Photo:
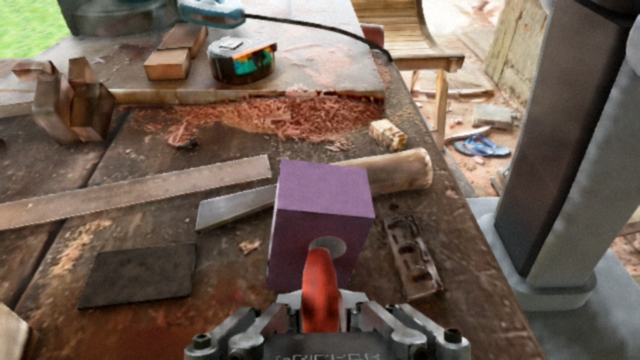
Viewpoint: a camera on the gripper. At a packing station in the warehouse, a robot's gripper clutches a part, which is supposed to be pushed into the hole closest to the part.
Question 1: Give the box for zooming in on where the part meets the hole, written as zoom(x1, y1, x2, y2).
zoom(230, 200, 390, 360)
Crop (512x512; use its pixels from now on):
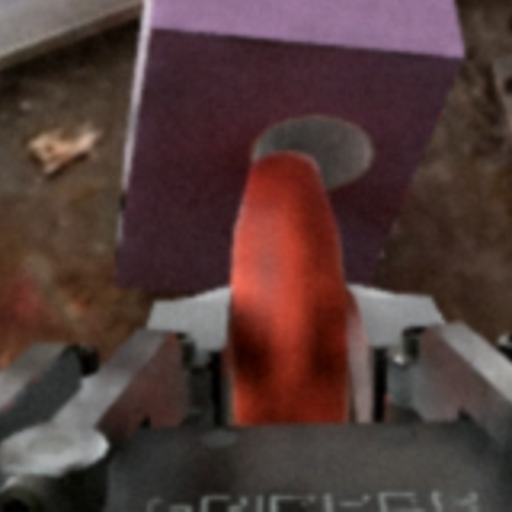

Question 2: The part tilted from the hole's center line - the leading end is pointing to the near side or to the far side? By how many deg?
Near side, 7 degrees

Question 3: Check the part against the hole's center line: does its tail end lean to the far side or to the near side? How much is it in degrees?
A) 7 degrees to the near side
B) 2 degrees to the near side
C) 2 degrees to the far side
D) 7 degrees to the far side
D
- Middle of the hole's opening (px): (312, 155)
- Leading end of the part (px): (284, 167)
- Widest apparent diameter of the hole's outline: 118 px
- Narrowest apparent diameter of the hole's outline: 71 px
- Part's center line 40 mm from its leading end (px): (290, 360)
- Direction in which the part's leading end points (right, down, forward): [-0.03, -0.76, 0.65]
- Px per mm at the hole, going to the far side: 2.9
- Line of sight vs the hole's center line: 53 degrees
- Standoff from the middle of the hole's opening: 2.8 mm
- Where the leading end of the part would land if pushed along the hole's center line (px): (283, 156)
